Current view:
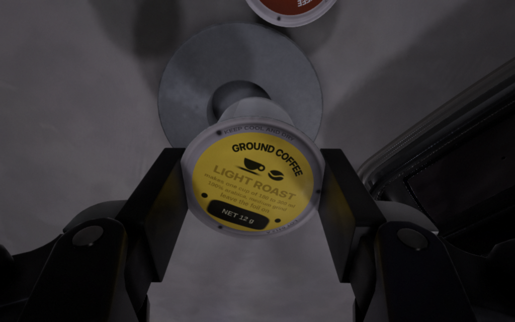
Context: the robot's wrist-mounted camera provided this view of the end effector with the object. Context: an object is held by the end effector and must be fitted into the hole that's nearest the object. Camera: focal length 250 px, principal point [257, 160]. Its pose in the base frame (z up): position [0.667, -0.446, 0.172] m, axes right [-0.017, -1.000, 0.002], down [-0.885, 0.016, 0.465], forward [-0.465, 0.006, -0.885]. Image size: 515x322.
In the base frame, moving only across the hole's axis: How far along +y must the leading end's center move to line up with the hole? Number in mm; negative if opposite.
9.0

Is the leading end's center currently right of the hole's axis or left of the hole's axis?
Right

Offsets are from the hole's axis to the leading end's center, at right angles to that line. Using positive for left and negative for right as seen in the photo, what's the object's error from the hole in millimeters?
-9.0 mm

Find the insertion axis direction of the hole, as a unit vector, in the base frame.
[0.00, 0.00, -1.00]

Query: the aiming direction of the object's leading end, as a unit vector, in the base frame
[0.05, -0.02, -1.00]

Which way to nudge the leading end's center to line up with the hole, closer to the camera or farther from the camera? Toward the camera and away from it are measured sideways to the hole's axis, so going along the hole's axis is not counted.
Farther

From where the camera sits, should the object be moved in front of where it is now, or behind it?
behind

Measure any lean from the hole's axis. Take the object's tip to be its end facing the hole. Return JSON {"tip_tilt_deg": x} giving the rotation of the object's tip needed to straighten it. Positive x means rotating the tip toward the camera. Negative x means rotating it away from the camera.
{"tip_tilt_deg": -2.8}

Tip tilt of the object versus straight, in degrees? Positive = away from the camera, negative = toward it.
-2.8°

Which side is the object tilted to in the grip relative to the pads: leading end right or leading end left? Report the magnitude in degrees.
Right, 0.8°

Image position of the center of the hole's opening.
[240, 115]

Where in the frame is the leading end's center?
[255, 133]

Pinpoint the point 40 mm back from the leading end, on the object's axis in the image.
[253, 179]

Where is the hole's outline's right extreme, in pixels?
[274, 119]

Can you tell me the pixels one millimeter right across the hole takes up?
1.7

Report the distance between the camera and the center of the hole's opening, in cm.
15.3 cm

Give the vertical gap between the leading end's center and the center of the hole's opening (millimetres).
29.8 mm

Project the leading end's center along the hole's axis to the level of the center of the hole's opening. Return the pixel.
[255, 115]
